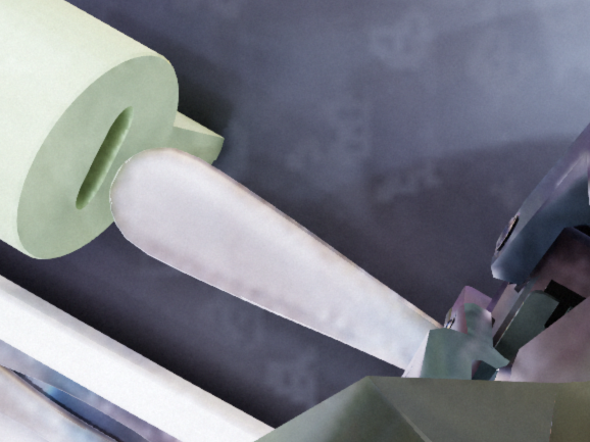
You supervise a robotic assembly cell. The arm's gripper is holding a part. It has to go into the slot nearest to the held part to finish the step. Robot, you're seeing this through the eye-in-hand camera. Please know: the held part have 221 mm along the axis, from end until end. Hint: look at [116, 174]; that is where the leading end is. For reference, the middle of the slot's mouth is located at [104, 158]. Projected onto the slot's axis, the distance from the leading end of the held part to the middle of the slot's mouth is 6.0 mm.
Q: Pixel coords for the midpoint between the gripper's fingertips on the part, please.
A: [484, 358]
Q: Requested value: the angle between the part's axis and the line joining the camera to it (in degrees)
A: 74 deg
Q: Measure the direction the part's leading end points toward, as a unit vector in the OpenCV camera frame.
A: [-0.87, -0.50, -0.04]
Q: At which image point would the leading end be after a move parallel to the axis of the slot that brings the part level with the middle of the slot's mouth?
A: [90, 158]
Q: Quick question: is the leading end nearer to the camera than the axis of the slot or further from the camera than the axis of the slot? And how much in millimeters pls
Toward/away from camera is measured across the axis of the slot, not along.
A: nearer, 4.8 mm
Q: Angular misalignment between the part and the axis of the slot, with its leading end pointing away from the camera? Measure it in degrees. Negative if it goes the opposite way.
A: -9
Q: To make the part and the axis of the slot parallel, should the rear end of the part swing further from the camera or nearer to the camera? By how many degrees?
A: nearer, 9 deg
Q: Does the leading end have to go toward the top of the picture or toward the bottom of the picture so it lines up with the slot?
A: up
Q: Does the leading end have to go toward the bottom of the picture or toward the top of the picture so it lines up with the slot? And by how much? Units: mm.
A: up, 1.5 mm
